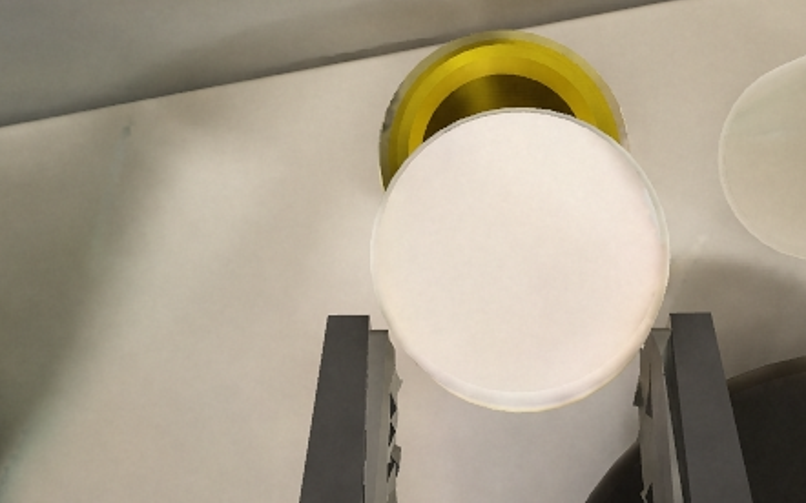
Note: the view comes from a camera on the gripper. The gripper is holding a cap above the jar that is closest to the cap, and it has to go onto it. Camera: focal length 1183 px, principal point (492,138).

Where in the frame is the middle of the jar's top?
(504,151)

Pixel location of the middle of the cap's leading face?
(522,270)

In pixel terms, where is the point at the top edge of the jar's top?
(504,43)

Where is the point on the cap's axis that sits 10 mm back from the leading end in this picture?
(519,254)

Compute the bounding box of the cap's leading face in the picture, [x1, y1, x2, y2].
[384, 137, 661, 412]

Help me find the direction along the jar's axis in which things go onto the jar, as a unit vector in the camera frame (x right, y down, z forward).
[0.00, 0.04, 1.00]

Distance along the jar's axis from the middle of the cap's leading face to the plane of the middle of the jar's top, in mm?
Hard to tell when looking along the axis: probably 0 to 10 mm. A look from the side would help.

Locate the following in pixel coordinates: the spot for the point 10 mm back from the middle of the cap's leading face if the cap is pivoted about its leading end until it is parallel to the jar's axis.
(524,277)

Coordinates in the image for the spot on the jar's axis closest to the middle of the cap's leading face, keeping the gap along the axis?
(504,149)

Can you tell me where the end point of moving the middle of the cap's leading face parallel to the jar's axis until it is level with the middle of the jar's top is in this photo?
(521,265)

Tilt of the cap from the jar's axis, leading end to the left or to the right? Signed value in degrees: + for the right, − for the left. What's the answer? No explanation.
+3

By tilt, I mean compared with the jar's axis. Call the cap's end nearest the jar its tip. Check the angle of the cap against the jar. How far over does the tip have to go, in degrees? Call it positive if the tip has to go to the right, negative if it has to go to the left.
-3°

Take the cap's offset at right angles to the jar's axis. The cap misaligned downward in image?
Yes

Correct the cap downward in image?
No

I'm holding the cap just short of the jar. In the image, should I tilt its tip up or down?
Up
